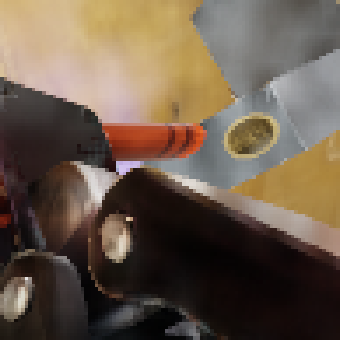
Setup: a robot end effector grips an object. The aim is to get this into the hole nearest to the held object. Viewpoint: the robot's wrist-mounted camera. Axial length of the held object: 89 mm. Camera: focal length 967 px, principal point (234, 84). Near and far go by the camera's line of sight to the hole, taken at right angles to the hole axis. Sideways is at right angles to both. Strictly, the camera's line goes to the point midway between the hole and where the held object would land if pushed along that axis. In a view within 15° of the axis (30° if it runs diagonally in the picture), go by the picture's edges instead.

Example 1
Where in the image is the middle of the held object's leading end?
(185, 141)
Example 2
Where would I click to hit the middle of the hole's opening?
(250, 136)
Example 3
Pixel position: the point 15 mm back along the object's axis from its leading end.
(138, 142)
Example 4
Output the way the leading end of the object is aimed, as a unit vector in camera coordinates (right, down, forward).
[0.55, 0.04, 0.83]
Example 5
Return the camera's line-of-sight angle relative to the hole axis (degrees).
35.2
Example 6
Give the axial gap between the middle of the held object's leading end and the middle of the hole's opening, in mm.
15
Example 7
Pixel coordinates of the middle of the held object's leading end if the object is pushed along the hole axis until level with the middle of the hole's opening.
(223, 121)
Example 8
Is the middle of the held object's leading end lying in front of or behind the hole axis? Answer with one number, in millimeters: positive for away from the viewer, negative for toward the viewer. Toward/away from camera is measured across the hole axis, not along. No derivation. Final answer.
+4
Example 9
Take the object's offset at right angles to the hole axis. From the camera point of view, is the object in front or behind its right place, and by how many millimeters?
Behind, 4 mm
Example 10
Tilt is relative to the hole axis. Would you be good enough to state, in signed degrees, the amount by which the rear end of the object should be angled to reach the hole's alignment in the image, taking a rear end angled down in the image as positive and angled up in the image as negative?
+15.1°
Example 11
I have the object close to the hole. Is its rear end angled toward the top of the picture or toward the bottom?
Top
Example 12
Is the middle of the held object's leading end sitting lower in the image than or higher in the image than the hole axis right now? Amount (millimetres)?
6 mm higher
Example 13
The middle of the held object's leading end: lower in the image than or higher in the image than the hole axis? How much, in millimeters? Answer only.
6 mm higher
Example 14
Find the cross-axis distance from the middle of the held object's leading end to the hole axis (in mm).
7
